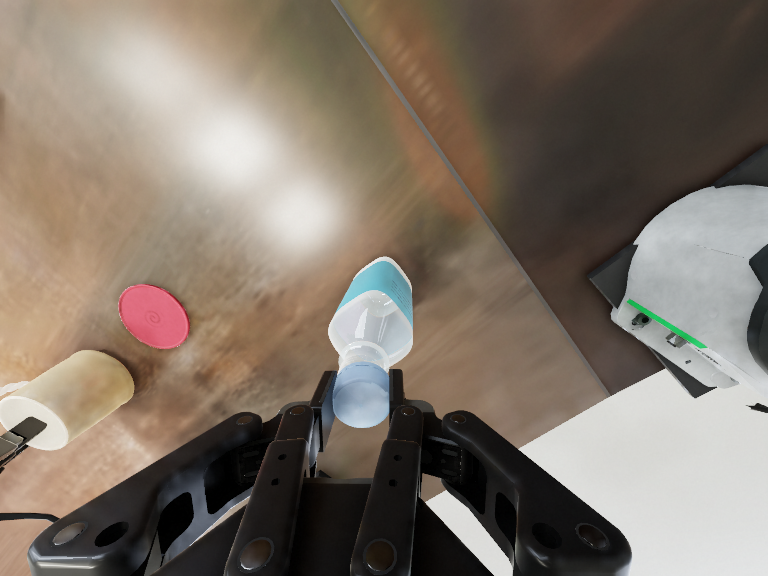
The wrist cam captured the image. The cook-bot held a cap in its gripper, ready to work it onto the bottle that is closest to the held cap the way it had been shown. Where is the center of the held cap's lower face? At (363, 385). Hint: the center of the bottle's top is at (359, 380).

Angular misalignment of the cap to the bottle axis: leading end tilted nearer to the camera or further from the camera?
further
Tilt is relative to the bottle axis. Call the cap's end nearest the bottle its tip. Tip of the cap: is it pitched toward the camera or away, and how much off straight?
Away, 5°
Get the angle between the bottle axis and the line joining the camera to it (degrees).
40
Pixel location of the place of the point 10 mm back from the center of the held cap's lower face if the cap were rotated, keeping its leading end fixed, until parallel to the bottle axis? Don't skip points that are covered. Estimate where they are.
(360, 398)
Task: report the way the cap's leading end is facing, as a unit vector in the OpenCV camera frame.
[0.00, -0.31, 0.95]
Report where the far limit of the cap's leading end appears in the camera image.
(358, 408)
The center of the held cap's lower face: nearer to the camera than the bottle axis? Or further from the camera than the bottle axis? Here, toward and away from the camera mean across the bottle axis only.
nearer
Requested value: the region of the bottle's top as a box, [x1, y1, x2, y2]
[337, 361, 382, 398]
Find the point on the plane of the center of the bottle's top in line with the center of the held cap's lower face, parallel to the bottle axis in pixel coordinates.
(365, 376)
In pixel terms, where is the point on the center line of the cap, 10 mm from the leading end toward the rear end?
(362, 397)
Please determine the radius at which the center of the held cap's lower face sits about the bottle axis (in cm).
0.43
